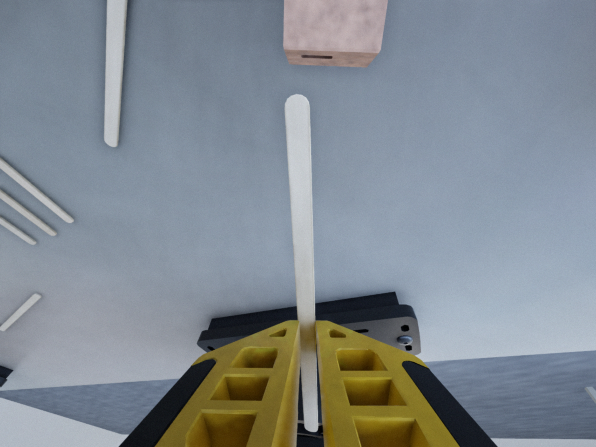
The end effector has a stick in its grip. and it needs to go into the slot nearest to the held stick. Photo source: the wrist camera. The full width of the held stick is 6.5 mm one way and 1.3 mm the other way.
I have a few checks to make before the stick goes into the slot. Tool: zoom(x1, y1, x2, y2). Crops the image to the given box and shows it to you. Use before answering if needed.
zoom(190, 20, 390, 220)
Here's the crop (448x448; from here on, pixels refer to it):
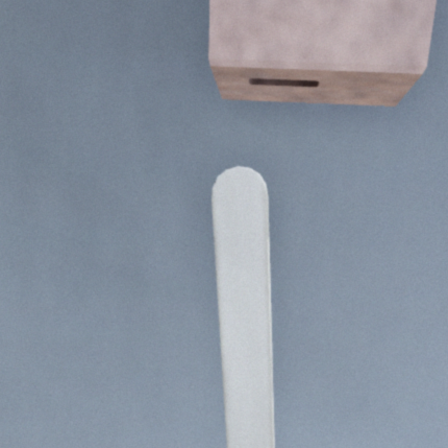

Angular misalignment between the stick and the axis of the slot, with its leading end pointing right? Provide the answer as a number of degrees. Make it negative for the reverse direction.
-5

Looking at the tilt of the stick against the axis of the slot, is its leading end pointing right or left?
Left

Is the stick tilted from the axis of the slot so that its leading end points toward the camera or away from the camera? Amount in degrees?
0°

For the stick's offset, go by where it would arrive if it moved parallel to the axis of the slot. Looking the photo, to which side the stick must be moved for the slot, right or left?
Right

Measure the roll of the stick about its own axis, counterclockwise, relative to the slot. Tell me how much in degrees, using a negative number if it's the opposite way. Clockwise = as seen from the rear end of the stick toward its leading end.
9

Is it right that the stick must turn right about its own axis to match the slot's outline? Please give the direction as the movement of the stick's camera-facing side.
Yes

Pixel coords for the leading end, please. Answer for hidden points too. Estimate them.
(238, 166)

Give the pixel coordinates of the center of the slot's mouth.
(283, 82)

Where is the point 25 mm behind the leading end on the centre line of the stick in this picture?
(247, 385)

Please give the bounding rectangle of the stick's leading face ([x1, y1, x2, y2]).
[212, 164, 263, 169]

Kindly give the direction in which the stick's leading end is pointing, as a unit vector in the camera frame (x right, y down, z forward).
[-0.05, -0.93, -0.37]

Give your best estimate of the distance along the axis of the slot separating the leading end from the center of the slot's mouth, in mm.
8.1 mm

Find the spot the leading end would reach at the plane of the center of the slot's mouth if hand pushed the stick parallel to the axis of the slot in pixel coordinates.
(241, 80)

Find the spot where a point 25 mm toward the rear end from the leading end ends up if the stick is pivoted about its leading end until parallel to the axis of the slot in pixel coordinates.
(229, 385)
